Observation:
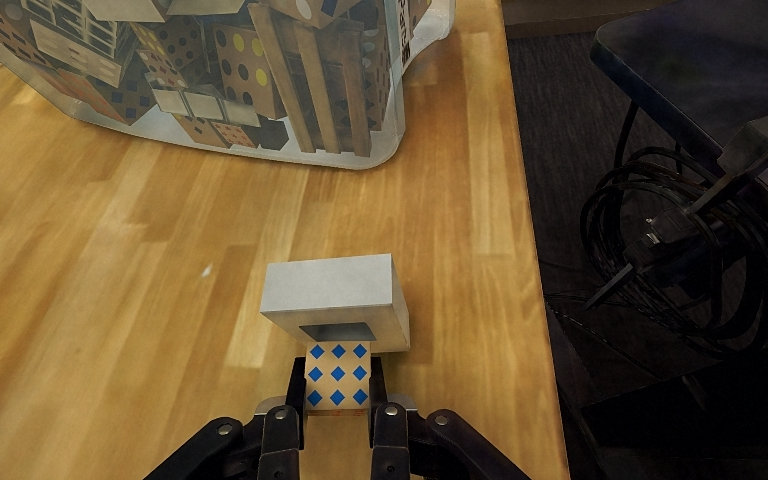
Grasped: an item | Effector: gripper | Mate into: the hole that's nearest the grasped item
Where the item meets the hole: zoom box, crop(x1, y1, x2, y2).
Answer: crop(260, 290, 390, 420)
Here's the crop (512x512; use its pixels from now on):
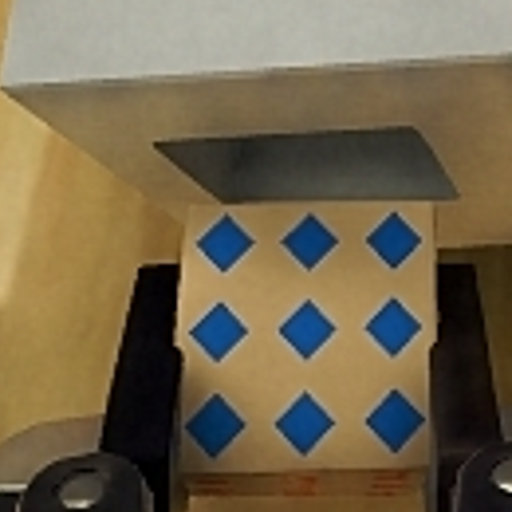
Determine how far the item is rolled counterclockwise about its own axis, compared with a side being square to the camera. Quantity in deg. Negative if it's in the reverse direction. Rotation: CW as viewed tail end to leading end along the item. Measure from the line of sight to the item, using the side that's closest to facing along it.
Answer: 1
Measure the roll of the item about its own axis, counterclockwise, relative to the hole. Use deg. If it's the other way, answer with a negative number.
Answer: -14
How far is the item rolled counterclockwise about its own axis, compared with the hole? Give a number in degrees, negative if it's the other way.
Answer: -14
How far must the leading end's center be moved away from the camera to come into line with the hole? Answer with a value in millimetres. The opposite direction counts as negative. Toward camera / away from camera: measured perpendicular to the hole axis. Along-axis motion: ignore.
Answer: -0.1
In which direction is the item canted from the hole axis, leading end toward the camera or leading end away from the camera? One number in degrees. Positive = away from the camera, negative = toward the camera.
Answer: 0
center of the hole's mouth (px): (315, 172)
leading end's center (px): (314, 225)
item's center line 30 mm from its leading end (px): (300, 481)
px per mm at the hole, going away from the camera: 2.2
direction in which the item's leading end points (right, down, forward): [-0.01, -0.86, 0.50]
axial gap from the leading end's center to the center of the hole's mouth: 6.9 mm
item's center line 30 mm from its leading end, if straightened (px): (300, 480)
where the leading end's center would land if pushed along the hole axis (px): (316, 172)
